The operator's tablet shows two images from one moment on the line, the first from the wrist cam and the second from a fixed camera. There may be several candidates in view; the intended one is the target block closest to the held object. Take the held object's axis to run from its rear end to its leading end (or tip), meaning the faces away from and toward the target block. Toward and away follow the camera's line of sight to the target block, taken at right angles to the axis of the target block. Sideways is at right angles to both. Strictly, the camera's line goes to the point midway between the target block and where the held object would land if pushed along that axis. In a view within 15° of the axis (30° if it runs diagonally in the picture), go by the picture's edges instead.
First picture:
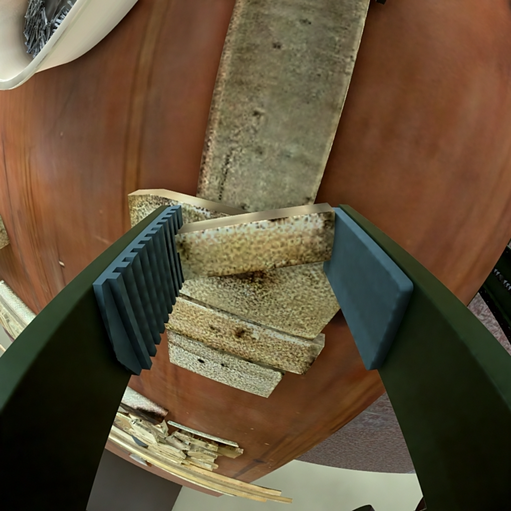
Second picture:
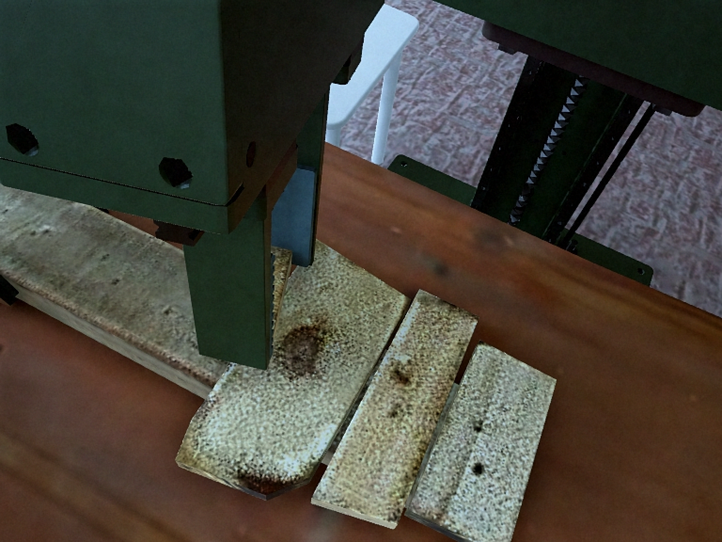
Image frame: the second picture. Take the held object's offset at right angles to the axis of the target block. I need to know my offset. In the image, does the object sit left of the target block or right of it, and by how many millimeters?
Left of it, 15 mm
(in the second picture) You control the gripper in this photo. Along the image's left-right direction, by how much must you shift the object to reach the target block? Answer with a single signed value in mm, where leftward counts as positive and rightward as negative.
-15 mm
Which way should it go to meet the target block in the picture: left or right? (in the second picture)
Right
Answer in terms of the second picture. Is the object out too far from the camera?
Yes
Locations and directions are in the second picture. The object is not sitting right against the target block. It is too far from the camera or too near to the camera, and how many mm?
Too far from the camera, by 20 mm.
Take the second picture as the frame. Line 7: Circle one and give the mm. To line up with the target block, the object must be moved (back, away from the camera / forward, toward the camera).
Forward, toward the camera, 20 mm
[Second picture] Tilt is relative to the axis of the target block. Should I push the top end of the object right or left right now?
Left
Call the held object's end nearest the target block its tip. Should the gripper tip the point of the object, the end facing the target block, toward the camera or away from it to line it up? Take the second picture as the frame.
Away from it
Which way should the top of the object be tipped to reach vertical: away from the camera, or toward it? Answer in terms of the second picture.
toward
